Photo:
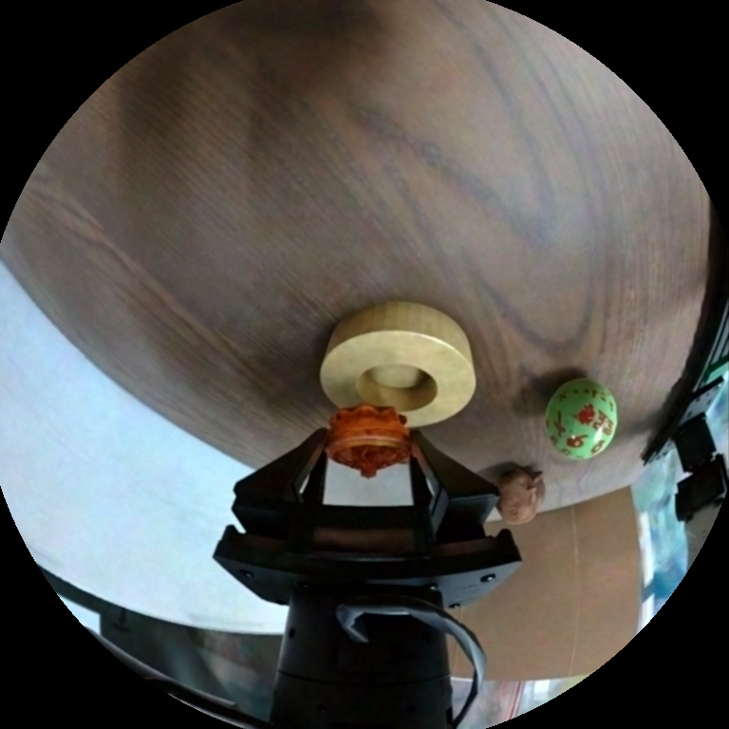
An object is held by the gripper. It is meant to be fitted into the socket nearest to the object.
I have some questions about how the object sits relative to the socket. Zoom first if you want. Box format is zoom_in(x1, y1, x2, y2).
zoom_in(220, 300, 440, 520)
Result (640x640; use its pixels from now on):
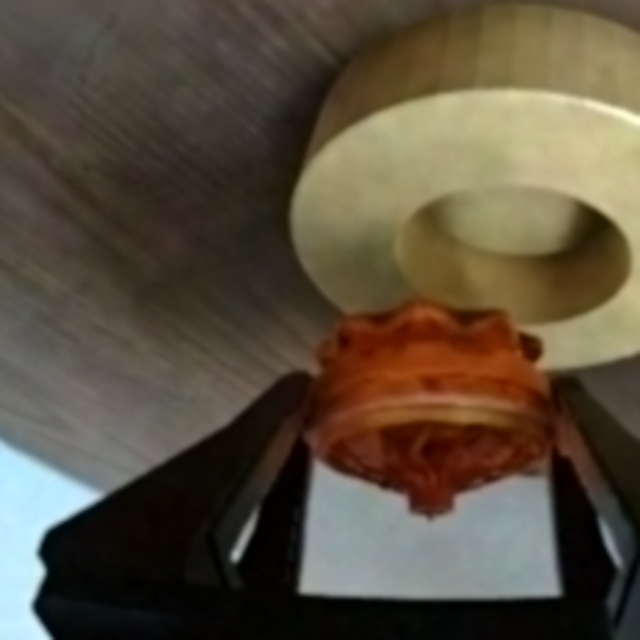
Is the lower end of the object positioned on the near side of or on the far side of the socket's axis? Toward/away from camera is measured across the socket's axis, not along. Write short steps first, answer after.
Leading end at (429, 353), socket at (513, 263)
Gap along the axis ≈ 21.3 mm
Pushed straight in, it lands at (441, 274)
Its miss has a component of 18.8 px to the far side
Scale that way ≈ 2.5 px/mm
Offset = 18.8 / 2.5 = 7.5 mm
=> far side
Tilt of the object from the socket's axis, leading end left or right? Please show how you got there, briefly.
Leading end at (429, 353)
30 mm back along its center line: (430, 486)
If it were straight, that would be at (410, 482)
The difference has a component of 20.4 px right
At about 4.99 px/mm, that's 20.4 / 4.99 = 4.1 mm
Its tail end leans asin(4.1 / 30) = 8° that way, so its leading end points left
=> left
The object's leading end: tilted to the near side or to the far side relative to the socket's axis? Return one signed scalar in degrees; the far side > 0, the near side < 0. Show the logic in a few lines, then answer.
Leading end at (429, 353)
30 mm back along its center line: (430, 486)
If it were straight, that would be at (410, 482)
The difference has a component of 2.7 px to the far side
At about 1.58 px/mm, that's 2.7 / 1.58 = 1.7 mm
Its tail end leans asin(1.7 / 30) = 3° that way, so its leading end points to the near side
=> -3
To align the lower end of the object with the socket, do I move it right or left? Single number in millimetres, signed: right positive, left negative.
16.2
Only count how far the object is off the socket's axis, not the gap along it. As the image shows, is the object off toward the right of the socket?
No
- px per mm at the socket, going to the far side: 2.6
